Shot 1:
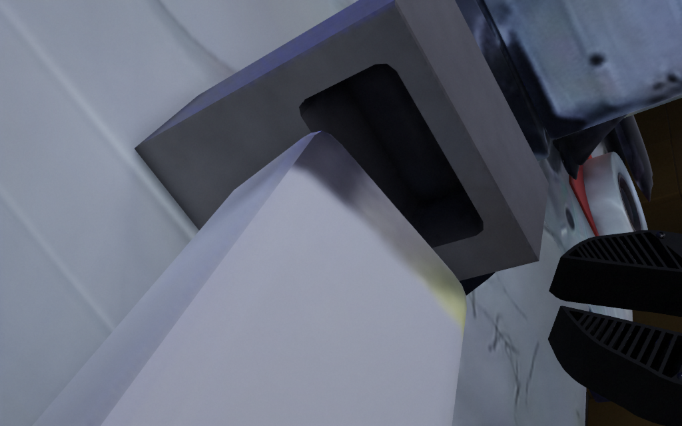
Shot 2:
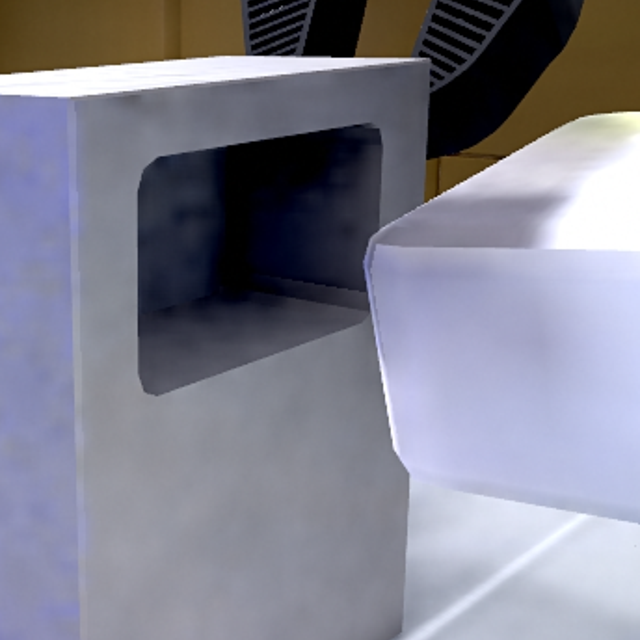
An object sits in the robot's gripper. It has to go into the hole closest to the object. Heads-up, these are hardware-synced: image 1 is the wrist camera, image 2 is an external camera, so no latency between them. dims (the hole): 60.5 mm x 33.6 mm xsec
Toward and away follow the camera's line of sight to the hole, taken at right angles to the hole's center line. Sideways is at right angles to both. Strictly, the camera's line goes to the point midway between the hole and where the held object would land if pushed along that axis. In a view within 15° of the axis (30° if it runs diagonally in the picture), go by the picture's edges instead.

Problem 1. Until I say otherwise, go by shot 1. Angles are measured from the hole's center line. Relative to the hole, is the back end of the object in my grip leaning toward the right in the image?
Yes
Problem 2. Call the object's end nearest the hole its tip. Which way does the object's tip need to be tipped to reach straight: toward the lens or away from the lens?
Toward the lens, by 7°.
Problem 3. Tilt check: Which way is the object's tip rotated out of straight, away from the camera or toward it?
The tip is rotated 7° away from the camera.
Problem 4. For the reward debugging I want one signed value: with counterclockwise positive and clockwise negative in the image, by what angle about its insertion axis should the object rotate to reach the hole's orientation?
-10°
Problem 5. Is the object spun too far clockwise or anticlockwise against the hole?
anticlockwise
